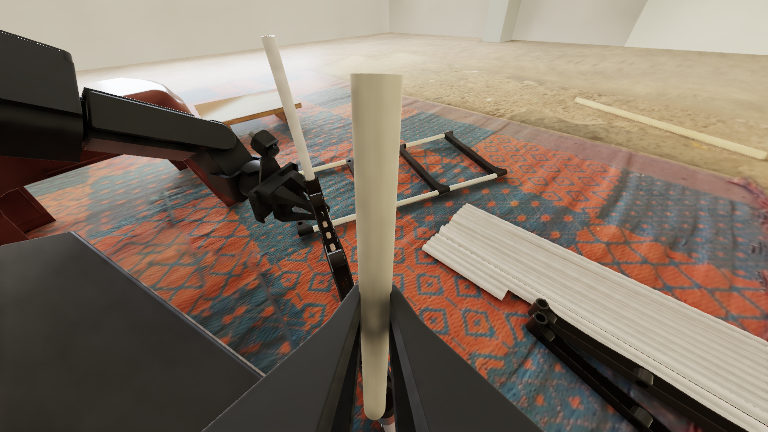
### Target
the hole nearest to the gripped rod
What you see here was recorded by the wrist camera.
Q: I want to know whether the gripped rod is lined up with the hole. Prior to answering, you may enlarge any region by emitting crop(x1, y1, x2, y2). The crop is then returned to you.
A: crop(310, 332, 410, 432)
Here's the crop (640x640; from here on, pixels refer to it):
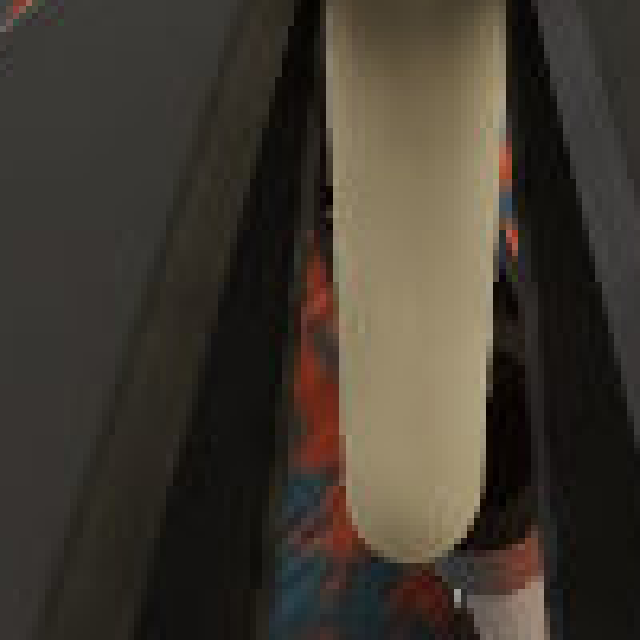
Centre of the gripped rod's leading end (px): x=413, y=478
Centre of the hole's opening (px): x=477, y=426
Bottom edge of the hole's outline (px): x=477, y=514
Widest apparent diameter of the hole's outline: 168 px
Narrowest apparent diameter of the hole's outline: 134 px
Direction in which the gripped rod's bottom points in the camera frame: [-0.02, 0.87, 0.49]
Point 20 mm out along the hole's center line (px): x=467, y=379
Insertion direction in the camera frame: [0.05, 0.74, 0.67]

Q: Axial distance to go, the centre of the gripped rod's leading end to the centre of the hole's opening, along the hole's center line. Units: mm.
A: Unclear from nearly end-on: about 0 to 17 mm. A side view would settle it.
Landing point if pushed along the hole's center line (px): x=415, y=484
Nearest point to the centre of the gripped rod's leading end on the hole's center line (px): x=475, y=420

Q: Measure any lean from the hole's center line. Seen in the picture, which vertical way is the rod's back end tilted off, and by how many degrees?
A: Up, 13°

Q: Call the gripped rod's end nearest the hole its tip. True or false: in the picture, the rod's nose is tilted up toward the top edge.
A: False

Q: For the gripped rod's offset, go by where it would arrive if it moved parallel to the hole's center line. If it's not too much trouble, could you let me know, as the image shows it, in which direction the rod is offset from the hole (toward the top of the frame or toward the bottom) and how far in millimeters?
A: Toward the bottom of the frame, 4.5 mm
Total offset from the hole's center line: 7.5 mm
